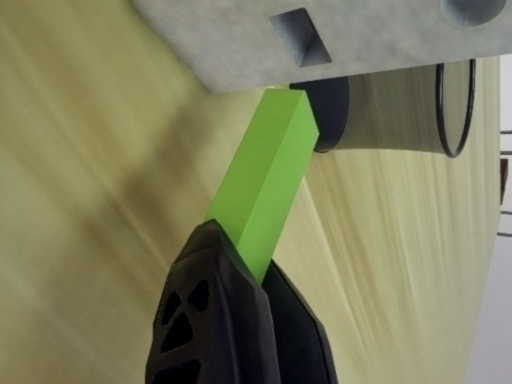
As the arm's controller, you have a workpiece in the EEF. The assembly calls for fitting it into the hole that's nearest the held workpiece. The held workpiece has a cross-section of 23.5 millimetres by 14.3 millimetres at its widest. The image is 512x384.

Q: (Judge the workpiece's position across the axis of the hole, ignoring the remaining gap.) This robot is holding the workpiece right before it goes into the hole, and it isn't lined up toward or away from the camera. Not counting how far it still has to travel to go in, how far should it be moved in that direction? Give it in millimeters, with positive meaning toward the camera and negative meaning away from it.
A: +5.5 mm
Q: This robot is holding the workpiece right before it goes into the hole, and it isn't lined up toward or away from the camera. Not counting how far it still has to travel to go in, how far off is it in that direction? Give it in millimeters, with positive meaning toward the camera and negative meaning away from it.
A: -5.5 mm
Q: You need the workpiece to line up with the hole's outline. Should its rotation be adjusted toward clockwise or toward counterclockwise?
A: It should be adjusted toward counterclockwise.
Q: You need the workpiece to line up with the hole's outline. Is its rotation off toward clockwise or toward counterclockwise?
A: It's off toward clockwise.
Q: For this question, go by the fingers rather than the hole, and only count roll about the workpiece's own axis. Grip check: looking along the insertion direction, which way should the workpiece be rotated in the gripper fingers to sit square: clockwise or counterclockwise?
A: Counterclockwise
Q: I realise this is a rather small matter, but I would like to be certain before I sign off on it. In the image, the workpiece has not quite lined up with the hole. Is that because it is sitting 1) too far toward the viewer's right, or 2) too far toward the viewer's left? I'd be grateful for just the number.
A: 1
